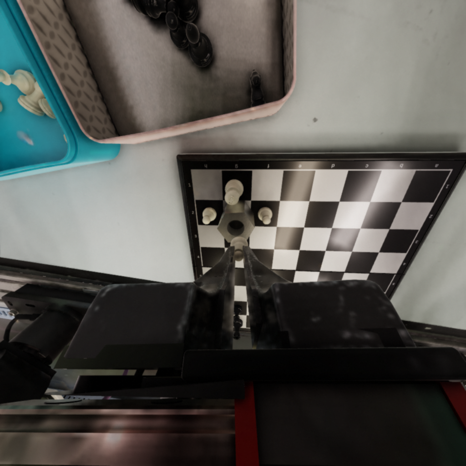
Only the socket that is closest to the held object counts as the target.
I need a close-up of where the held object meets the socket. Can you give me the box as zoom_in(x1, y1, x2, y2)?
zoom_in(190, 190, 290, 290)
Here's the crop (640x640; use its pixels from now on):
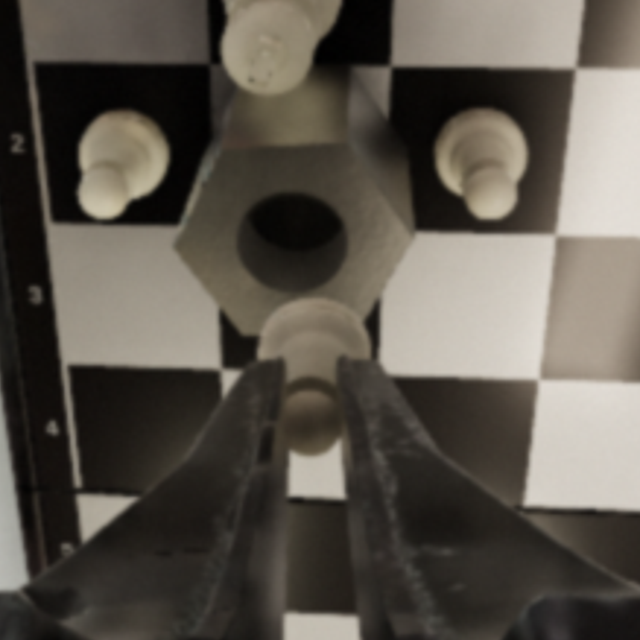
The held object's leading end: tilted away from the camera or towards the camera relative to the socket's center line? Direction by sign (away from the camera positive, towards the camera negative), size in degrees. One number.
1
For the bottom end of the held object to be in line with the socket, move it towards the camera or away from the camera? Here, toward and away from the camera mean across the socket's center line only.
Towards
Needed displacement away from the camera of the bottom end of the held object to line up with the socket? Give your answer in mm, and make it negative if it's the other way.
-9.4
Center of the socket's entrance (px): [292, 243]
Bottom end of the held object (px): [314, 345]
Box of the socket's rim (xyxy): [236, 192, 347, 292]
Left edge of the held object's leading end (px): [260, 339]
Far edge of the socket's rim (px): [287, 292]
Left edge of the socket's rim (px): [236, 237]
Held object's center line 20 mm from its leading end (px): [309, 422]
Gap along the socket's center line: 13.4 mm
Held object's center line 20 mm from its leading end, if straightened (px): [308, 425]
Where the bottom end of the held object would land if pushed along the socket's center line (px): [318, 300]
